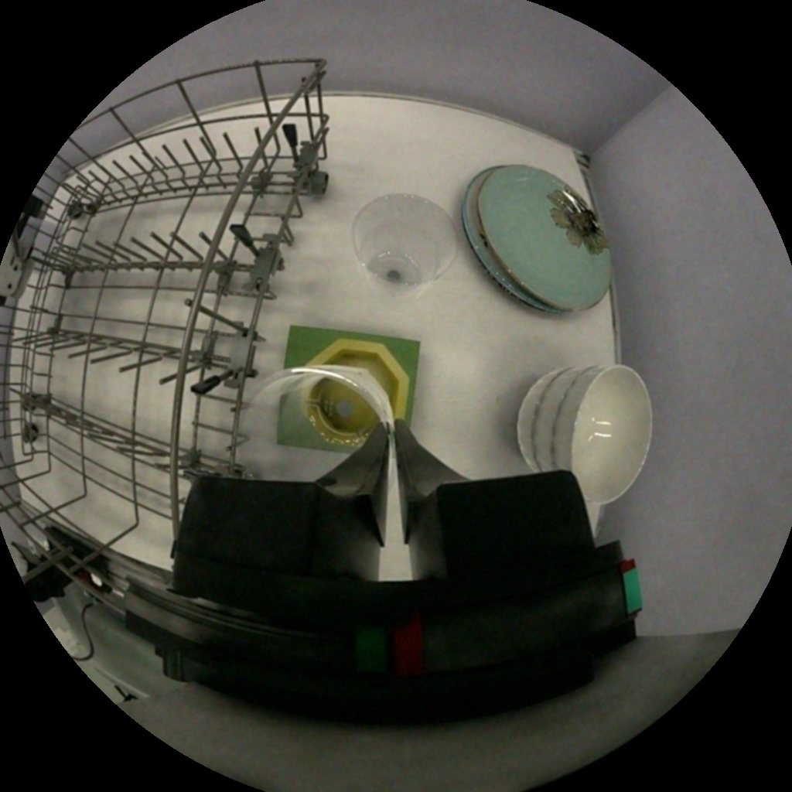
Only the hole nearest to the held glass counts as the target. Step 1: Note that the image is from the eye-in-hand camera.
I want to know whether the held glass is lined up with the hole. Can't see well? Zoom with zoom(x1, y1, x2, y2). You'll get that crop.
zoom(230, 320, 450, 540)
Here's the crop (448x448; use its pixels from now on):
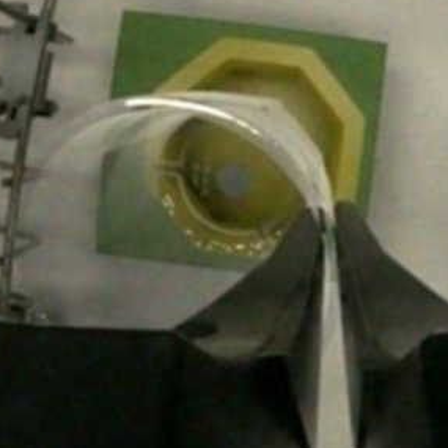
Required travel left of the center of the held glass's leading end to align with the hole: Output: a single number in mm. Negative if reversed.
-6.0
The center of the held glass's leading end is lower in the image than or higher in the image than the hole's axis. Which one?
lower
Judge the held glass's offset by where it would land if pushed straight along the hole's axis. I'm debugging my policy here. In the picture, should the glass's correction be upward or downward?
Upward
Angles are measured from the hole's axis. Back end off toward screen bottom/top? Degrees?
Toward screen bottom, 12°
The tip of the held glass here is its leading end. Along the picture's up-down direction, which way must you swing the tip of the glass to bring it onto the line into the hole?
Downward
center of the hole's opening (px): [253, 149]
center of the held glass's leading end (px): [237, 176]
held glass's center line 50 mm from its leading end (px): [205, 219]
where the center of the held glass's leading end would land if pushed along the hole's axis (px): [238, 174]
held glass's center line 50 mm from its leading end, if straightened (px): [229, 186]
